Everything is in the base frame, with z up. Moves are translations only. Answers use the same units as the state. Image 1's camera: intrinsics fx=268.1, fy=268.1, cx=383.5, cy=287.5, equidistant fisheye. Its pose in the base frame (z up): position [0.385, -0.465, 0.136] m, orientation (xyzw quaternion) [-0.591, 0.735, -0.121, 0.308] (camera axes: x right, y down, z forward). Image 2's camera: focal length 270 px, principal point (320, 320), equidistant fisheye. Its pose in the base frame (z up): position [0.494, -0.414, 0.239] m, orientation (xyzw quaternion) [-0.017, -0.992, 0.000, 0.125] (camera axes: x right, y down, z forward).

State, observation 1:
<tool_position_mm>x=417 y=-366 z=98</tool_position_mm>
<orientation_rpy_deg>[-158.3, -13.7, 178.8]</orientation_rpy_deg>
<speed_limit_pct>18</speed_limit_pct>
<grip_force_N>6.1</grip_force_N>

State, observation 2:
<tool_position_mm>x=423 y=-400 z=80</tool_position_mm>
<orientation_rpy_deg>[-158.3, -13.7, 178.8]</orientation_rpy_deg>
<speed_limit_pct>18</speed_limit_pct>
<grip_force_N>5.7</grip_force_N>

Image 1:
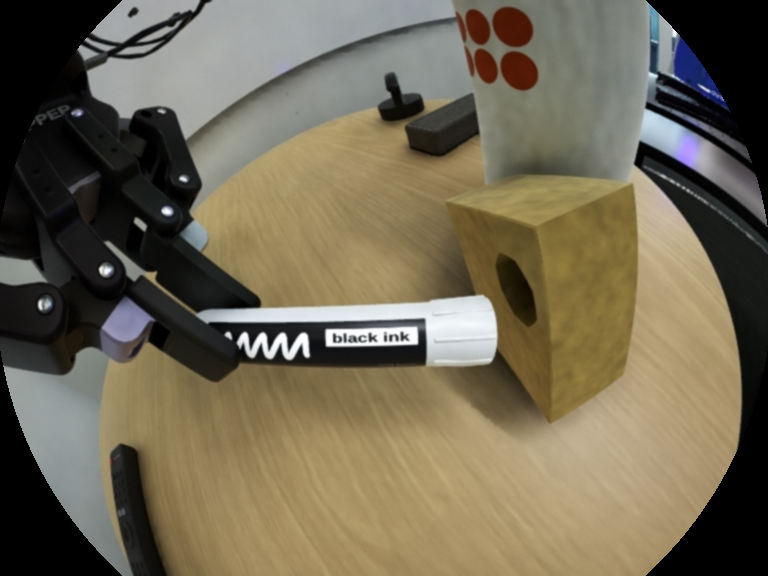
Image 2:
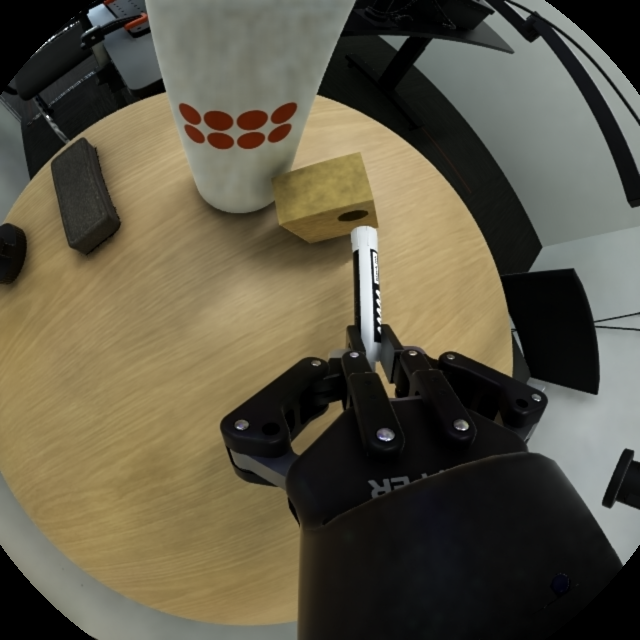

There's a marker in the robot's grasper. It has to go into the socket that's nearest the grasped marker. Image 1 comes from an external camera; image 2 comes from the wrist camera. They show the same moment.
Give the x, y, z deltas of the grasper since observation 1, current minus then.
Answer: x=6 y=-34 z=-18
